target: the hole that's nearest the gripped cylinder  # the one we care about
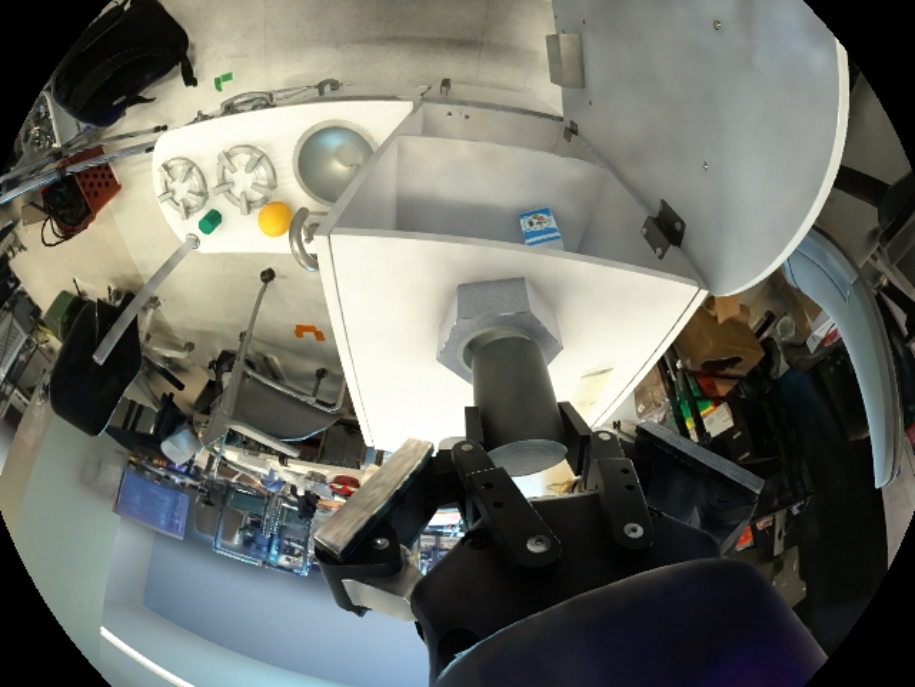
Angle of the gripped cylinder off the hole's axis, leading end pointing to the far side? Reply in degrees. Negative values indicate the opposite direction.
+2
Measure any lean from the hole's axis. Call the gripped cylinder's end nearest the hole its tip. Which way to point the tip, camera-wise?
Toward the camera.
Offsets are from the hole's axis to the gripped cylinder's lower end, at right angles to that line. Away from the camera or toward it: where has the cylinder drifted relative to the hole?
Toward it
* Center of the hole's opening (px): (499, 355)
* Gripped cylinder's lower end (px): (507, 361)
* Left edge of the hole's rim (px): (462, 357)
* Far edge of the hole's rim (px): (501, 376)
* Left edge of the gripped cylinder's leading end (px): (471, 366)
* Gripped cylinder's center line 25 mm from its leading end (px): (513, 397)
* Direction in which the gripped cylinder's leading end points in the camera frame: [-0.04, -0.72, 0.69]
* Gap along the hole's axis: 6.8 mm
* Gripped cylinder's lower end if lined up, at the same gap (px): (499, 364)
